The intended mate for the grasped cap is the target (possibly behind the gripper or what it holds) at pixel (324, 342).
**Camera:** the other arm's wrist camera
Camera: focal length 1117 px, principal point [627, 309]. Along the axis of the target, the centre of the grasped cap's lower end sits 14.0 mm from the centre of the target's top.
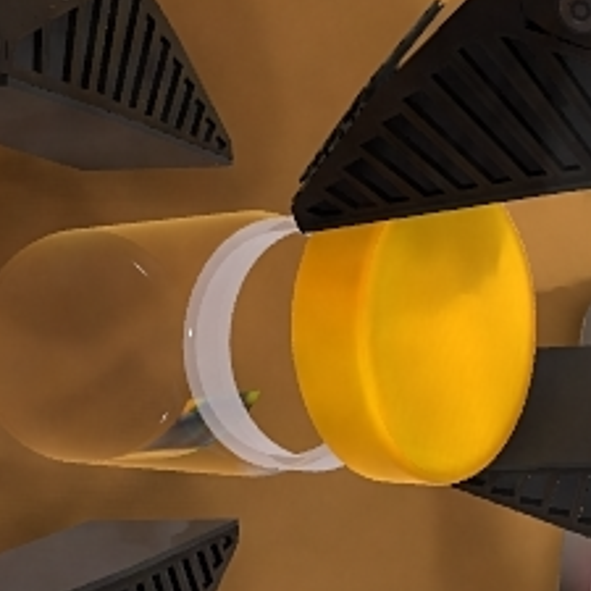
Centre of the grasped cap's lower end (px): [393, 325]
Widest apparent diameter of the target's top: 255 px
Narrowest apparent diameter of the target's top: 193 px
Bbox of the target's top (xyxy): [219, 214, 411, 469]
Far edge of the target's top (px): [413, 339]
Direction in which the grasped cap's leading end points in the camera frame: [-0.90, 0.01, 0.43]
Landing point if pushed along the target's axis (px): [325, 327]

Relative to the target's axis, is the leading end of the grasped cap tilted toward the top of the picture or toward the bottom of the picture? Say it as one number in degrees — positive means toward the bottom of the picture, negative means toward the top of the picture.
-1

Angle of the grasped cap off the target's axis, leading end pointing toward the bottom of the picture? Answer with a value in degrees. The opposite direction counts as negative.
-1

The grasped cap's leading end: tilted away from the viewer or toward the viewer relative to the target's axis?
Toward

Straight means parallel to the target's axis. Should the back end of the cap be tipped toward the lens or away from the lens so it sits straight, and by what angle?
Toward the lens, 6°
